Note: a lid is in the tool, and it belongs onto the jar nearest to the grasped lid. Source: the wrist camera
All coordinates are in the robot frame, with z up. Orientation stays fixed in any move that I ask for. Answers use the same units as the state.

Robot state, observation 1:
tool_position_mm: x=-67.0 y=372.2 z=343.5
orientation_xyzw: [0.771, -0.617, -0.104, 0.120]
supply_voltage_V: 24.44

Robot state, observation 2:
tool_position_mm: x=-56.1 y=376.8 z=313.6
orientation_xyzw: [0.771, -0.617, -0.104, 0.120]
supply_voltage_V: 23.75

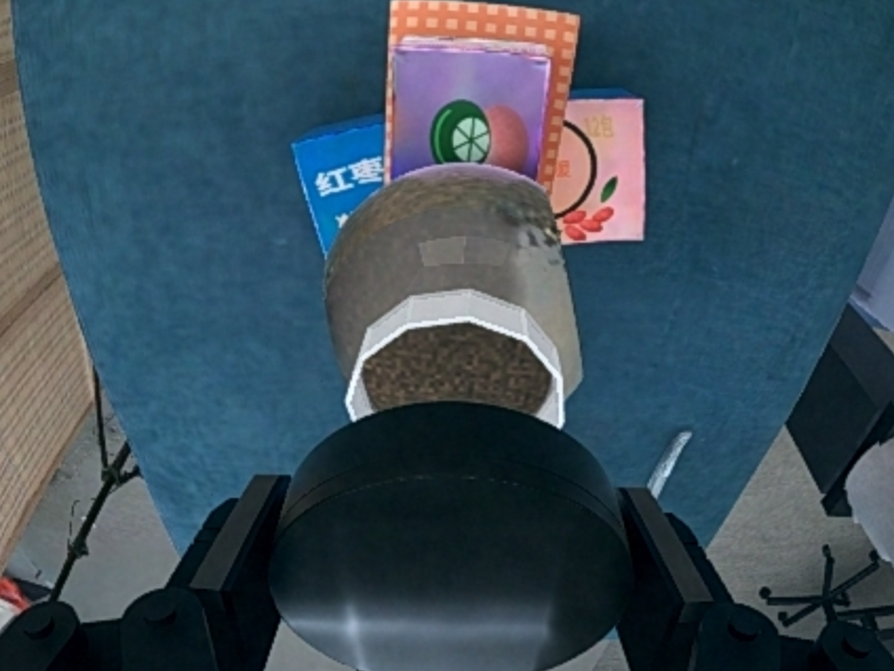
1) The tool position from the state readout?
x=-56.1 y=376.8 z=313.6
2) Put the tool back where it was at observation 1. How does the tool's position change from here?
x=-10.9 y=-4.6 z=29.9
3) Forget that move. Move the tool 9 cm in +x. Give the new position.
x=33.9 y=376.8 z=313.6
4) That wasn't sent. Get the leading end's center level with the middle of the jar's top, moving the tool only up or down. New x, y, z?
x=-56.1 y=376.8 z=267.5
